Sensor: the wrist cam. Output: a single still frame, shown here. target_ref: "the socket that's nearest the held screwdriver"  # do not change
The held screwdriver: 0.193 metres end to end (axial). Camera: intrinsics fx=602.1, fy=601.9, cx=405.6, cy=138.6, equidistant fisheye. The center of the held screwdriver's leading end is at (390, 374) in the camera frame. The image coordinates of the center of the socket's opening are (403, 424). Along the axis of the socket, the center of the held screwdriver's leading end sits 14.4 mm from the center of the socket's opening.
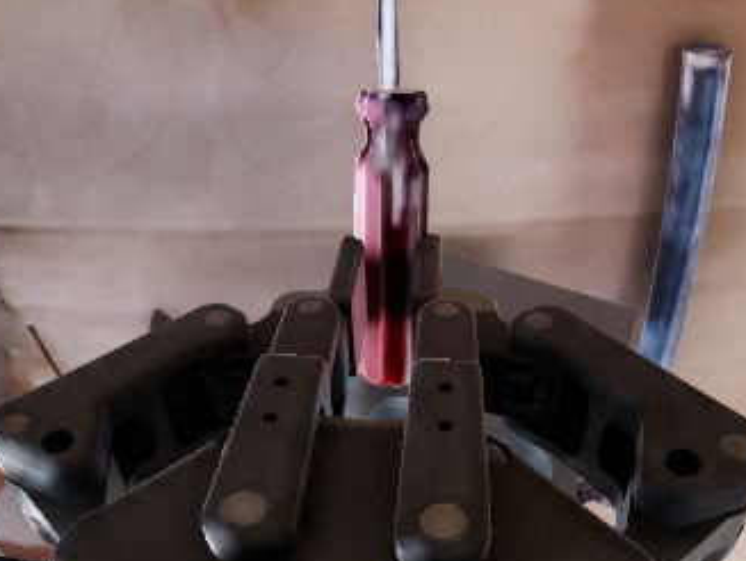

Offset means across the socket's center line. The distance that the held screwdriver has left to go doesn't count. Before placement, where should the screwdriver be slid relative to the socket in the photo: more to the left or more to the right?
It should be slid more to the right.
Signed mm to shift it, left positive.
-3.0 mm
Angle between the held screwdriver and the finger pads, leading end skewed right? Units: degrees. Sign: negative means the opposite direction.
-1
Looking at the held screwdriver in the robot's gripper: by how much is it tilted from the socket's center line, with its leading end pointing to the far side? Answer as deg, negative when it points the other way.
-19
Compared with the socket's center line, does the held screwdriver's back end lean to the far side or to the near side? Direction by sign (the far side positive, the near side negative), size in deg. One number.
19
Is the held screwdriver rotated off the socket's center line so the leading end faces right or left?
left
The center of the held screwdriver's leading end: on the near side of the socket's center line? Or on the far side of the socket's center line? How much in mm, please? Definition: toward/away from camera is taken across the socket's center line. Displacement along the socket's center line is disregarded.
far side, 8.9 mm
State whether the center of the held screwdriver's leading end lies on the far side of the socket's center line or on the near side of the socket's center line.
far side
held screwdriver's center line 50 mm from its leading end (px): (389, 216)
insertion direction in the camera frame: [0.02, 0.87, 0.49]
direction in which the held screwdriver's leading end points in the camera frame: [-0.01, 0.98, 0.18]
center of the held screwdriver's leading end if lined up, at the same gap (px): (402, 397)
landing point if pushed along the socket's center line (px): (392, 402)
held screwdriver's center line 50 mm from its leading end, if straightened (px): (382, 247)
